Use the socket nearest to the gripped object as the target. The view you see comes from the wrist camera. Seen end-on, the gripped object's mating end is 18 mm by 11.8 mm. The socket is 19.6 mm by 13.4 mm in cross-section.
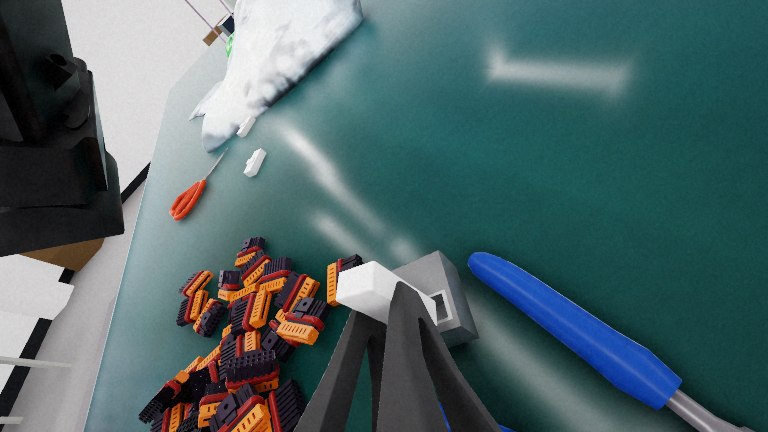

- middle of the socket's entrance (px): x=428, y=310
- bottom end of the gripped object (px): x=420, y=317
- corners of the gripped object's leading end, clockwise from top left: x=404, y=309, x=436, y=301, x=438, y=327, x=404, y=333
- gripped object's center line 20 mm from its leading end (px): x=396, y=304
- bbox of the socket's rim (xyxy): [410, 293, 448, 328]
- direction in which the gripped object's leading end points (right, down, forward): [0.60, 0.51, 0.62]
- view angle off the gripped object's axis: 35.0°
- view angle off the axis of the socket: 29.2°
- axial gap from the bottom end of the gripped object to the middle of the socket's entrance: 18.1 mm
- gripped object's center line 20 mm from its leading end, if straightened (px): x=399, y=305
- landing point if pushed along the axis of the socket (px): x=436, y=326
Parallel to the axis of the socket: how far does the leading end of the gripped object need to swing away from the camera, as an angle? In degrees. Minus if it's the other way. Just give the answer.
5.0
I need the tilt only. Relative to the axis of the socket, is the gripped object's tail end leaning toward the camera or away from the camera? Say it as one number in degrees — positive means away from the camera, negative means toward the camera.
5.0
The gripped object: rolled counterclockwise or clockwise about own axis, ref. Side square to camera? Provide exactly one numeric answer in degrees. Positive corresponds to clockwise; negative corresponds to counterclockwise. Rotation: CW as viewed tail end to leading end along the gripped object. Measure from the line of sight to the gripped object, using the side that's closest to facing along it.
-34.2
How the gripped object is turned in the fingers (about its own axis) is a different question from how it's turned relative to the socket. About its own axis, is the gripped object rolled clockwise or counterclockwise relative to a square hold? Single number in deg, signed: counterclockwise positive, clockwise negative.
-7.6
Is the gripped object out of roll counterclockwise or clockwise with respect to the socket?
clockwise
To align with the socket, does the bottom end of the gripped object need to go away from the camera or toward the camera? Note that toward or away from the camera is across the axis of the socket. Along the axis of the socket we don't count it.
away
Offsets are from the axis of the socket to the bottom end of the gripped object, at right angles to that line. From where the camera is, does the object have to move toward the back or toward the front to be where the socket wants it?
back
